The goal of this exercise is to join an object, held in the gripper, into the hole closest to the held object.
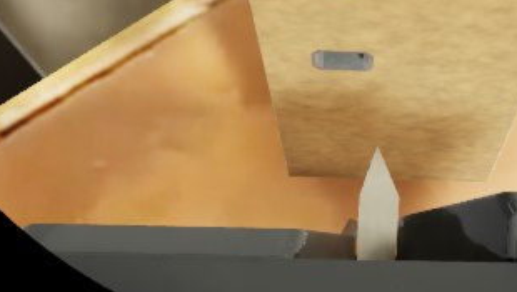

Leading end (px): (377, 146)
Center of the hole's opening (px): (342, 60)
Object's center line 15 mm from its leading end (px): (375, 242)
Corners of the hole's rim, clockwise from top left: (315, 51), (369, 53), (368, 70), (316, 67)
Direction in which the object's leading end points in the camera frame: [0.00, -0.94, 0.35]
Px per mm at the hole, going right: 6.5
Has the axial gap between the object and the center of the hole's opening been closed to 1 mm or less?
No
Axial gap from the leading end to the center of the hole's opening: 12.7 mm
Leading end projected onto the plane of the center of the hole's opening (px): (380, 70)
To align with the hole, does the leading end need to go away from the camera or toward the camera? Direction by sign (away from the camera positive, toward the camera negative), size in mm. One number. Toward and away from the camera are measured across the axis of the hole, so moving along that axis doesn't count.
-3.0
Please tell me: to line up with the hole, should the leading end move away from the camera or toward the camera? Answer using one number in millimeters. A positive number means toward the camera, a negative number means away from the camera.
3.0
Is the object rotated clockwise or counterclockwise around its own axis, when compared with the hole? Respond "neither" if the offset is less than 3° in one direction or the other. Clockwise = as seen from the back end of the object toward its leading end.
Clockwise
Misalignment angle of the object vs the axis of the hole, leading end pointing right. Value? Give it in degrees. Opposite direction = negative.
0
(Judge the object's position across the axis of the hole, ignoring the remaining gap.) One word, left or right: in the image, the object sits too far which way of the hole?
right
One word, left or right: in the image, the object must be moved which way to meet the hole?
left
